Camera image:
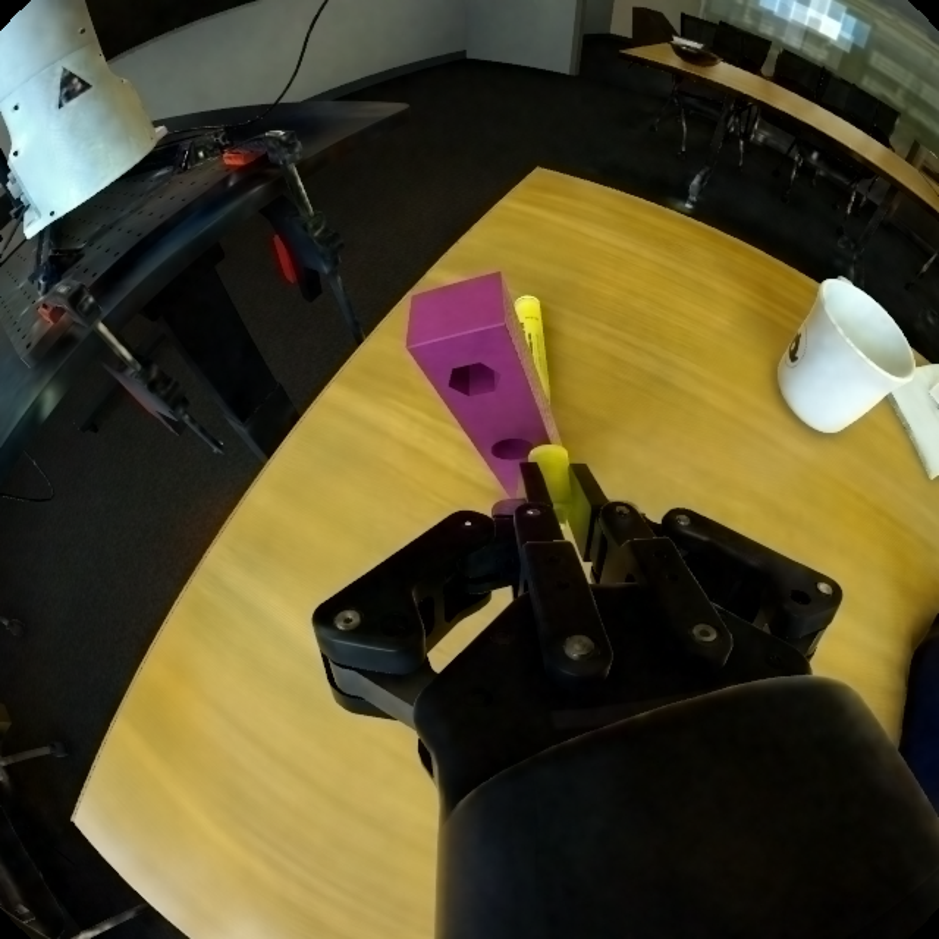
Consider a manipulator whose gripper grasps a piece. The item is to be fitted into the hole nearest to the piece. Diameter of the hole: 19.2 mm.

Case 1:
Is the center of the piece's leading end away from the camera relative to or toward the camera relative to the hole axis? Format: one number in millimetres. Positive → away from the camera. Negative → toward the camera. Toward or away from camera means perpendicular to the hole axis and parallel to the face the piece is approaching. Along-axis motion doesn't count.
-9.5

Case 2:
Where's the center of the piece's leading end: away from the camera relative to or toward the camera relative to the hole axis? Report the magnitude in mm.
Toward, 9.5 mm

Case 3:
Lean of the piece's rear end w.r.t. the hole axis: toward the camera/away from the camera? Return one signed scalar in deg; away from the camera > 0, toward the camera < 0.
-3

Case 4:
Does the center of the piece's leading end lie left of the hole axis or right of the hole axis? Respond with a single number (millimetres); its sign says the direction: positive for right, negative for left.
14.8

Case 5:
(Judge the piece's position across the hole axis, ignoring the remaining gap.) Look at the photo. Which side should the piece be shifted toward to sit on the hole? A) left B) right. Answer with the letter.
A

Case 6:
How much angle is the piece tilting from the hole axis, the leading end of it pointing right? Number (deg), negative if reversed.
0

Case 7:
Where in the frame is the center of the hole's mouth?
(512, 449)

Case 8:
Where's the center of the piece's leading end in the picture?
(547, 454)

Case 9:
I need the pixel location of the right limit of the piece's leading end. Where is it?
(567, 453)

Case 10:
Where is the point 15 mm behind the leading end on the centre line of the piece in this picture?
(550, 487)

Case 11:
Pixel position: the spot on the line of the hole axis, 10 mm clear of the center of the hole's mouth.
(513, 470)

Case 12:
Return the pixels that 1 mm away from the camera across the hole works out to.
1.1

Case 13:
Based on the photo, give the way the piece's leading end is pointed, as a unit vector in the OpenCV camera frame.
[0.01, -0.87, 0.49]

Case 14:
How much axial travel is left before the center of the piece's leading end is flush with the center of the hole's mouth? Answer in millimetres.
8.7 mm

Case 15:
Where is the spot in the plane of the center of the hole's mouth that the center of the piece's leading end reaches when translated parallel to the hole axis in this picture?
(546, 436)

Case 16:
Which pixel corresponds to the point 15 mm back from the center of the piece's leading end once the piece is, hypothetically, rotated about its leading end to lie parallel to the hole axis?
(551, 488)

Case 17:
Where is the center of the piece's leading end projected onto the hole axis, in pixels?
(513, 467)

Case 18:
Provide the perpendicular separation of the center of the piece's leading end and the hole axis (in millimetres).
17.5 mm
